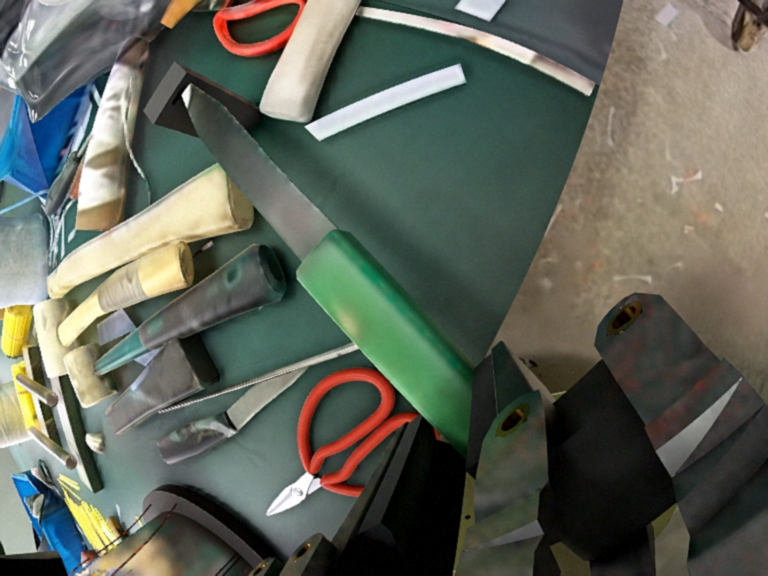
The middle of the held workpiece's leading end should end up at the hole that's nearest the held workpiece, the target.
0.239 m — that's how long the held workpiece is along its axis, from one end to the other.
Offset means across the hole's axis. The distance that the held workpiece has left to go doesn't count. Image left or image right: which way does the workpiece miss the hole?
Image right

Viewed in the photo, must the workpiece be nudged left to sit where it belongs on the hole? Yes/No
Yes

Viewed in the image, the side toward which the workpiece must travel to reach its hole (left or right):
Left

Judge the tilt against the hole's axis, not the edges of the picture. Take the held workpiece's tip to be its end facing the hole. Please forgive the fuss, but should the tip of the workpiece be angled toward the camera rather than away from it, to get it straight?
Yes
